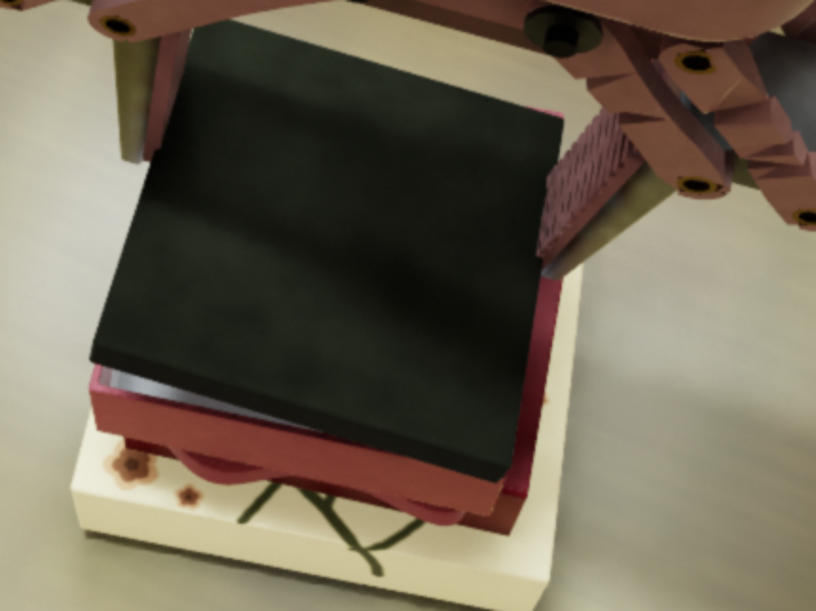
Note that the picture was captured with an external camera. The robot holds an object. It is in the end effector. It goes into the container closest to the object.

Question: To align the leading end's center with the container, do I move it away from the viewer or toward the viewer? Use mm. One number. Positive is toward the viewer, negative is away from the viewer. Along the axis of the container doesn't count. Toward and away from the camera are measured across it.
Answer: -8
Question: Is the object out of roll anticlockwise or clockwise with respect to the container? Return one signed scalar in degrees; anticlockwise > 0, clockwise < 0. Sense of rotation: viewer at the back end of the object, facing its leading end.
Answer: 0
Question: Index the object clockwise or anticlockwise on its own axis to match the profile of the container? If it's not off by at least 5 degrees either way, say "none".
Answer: none
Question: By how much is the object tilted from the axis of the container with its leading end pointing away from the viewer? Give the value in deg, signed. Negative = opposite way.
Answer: -3
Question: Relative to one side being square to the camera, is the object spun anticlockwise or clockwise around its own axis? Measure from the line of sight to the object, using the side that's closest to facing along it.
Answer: Anticlockwise
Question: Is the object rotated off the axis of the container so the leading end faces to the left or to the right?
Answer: Left
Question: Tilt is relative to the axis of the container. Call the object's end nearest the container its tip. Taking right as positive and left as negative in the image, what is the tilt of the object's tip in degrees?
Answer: -10°
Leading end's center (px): (335,243)
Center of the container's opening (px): (335,245)
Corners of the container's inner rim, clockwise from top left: (193,51), (557,116), (500,471), (94,384)
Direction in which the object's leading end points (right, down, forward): [-0.14, 0.49, 0.86]
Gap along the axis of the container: 14 mm
